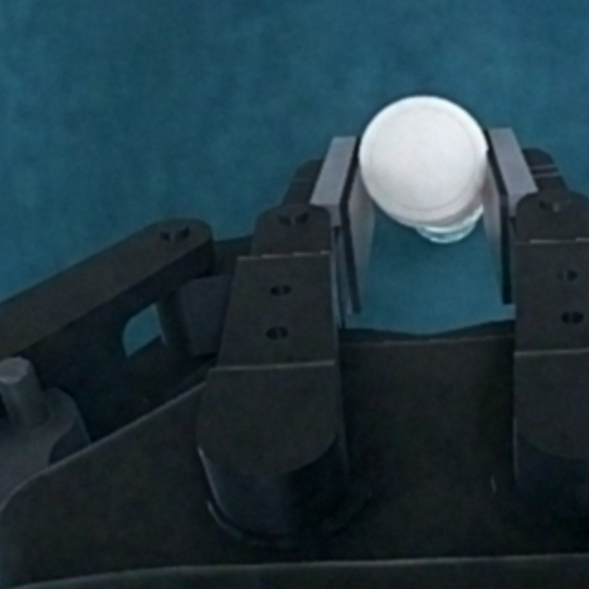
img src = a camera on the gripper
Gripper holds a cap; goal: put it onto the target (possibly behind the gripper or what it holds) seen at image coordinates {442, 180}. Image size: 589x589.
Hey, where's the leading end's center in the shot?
(424, 173)

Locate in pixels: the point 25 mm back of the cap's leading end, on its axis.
(423, 159)

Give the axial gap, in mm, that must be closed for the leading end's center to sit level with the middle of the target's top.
Hard to tell when looking along the axis: about 1 to 20 mm. A look from the side would settle it.

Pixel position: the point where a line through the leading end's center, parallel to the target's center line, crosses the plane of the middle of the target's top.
(426, 180)

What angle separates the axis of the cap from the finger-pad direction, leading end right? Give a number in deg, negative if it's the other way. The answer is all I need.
-1

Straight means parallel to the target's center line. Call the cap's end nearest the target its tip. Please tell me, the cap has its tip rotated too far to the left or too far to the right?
Too far to the left.

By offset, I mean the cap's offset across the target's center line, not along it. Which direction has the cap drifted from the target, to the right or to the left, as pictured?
It has drifted to the left.

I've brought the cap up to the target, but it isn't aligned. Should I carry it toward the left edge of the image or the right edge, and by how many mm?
The right edge, 4.0 mm

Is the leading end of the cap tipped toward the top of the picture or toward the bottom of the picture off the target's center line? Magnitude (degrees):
Up, 1°

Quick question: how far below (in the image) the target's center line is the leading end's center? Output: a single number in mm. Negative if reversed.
0.1

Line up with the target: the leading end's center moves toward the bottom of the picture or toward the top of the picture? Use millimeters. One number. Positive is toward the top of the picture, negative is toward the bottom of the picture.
0.1

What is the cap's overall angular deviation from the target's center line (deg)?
2°
